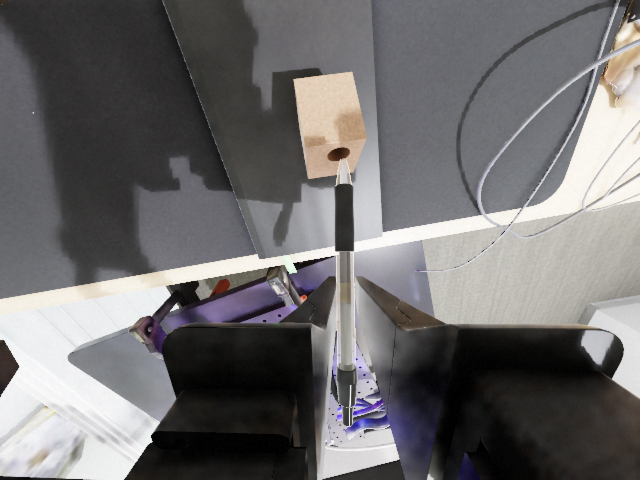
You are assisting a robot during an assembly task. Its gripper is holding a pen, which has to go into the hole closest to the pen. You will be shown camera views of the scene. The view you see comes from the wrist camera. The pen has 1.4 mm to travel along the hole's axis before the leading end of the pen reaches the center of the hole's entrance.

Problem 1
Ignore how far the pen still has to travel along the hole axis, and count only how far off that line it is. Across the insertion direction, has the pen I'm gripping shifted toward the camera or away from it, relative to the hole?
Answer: It has shifted away from the camera.
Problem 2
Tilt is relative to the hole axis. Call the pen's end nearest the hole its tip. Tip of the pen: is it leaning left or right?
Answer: Right.
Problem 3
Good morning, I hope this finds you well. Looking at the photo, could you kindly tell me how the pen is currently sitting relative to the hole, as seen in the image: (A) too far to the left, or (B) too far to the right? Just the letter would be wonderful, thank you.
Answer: B
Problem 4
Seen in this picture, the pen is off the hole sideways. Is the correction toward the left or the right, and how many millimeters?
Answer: Toward the left, 2.1 mm
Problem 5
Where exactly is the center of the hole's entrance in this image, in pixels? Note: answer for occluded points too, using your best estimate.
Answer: (338, 154)
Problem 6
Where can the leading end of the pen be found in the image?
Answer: (343, 159)
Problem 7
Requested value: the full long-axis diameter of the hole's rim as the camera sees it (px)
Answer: 24
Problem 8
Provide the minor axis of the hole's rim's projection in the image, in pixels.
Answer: 13
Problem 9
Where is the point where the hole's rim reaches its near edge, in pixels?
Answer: (337, 148)
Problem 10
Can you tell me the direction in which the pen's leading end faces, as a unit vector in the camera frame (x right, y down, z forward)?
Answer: [0.00, -0.99, 0.12]
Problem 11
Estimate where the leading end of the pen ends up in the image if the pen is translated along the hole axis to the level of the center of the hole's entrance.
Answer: (342, 157)
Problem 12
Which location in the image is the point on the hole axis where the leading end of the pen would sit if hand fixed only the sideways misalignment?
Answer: (339, 157)
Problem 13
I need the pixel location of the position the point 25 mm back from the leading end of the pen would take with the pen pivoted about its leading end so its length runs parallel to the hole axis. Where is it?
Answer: (351, 199)
